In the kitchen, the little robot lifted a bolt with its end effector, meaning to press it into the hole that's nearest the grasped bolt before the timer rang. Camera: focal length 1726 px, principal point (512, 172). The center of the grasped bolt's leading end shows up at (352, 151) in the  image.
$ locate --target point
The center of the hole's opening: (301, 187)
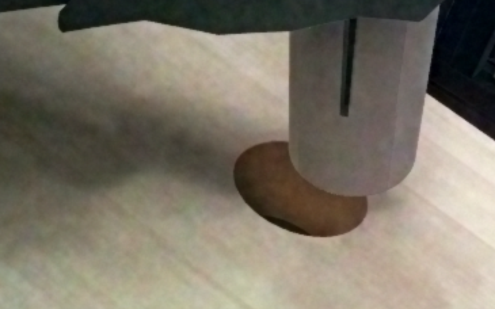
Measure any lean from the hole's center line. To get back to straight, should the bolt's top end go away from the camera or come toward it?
Away
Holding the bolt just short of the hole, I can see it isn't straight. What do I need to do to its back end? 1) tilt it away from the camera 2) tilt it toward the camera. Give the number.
1
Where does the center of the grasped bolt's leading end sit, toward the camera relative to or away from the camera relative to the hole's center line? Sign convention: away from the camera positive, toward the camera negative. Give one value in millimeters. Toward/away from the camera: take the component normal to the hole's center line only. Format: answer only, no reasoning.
1.2
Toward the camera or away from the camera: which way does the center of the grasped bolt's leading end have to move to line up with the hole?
toward
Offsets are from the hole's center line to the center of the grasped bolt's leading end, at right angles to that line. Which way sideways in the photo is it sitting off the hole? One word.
right
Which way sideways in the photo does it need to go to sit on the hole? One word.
left
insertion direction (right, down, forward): [-0.37, 0.73, 0.57]
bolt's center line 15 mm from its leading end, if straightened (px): (396, 49)
